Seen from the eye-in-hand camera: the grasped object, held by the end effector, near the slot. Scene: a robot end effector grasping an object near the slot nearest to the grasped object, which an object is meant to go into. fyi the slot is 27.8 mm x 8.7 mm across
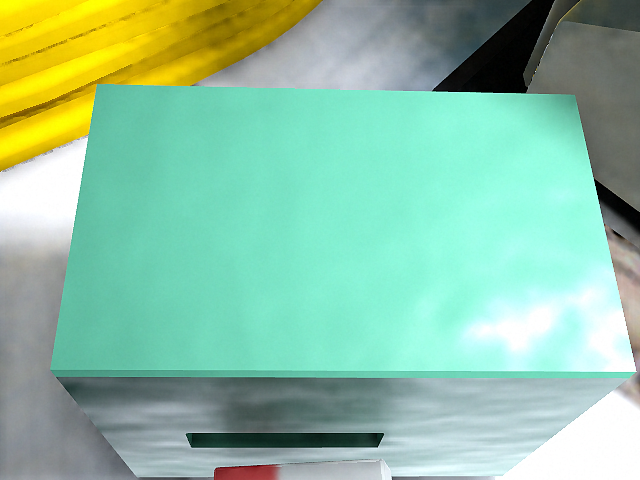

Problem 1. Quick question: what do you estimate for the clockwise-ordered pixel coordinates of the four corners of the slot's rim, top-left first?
[184, 433], [385, 432], [377, 447], [191, 447]
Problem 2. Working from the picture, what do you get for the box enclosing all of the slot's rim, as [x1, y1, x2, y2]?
[184, 432, 385, 447]
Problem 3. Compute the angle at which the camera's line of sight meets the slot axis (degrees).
76 deg
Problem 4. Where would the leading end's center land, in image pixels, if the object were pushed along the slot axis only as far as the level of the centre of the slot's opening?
[302, 448]
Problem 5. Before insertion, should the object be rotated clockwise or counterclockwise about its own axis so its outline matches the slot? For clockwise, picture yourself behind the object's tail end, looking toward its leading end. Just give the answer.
clockwise
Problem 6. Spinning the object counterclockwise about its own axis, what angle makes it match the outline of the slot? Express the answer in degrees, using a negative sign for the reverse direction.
-16
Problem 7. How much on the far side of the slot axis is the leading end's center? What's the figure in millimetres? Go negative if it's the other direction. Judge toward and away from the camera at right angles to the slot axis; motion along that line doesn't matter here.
+4.8
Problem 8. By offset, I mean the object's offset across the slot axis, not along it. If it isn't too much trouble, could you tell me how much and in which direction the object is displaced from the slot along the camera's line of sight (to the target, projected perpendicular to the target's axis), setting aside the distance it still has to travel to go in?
4.8 mm away from the camera
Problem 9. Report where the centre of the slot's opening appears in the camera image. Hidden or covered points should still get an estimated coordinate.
[285, 440]
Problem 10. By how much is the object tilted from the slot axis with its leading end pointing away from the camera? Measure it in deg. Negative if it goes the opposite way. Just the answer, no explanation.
+1
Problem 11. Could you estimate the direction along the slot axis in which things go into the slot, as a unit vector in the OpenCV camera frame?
[-0.01, -0.88, 0.48]
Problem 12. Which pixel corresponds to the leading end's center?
[302, 467]
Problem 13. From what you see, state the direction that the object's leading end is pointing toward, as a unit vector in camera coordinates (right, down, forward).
[0.00, -0.87, 0.49]
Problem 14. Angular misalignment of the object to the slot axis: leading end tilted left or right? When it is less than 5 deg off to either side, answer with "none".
none
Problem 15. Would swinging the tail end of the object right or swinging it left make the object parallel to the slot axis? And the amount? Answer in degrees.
right, 1 deg
